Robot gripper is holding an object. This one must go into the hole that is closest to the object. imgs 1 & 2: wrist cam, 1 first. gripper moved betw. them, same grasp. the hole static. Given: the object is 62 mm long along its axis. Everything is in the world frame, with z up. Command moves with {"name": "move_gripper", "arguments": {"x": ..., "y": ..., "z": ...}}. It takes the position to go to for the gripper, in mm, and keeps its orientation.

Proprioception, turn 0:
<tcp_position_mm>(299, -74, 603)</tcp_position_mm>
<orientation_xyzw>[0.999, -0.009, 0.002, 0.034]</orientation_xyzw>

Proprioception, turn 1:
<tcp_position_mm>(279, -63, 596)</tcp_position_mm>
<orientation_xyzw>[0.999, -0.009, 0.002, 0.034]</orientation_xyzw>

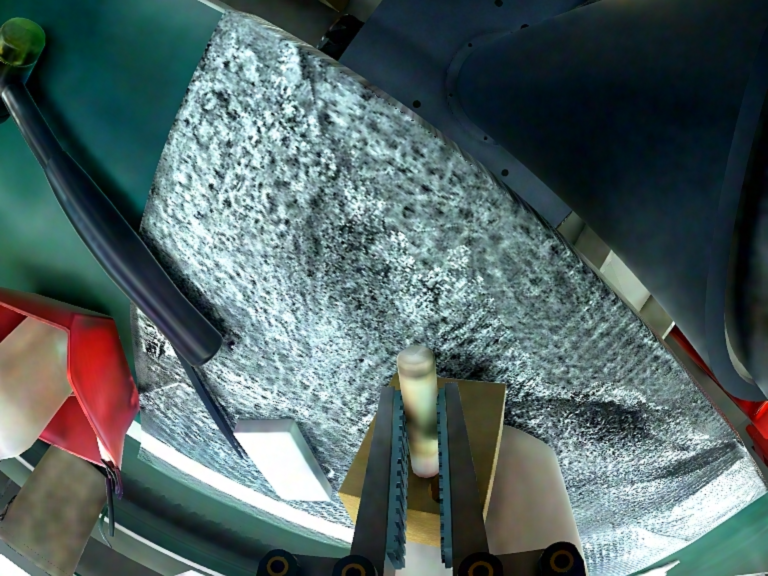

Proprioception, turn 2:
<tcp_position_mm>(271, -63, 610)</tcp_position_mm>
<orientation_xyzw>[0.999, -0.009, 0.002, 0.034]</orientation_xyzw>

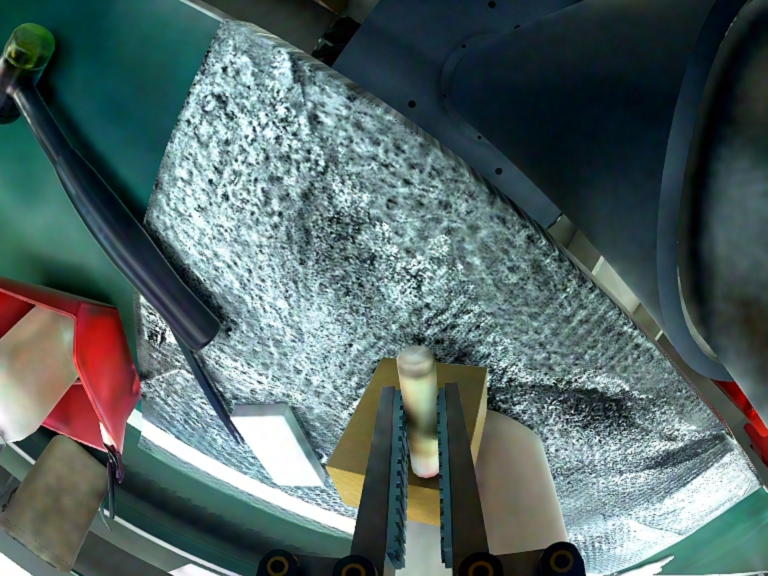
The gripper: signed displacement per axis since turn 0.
(-28, 11, 7)
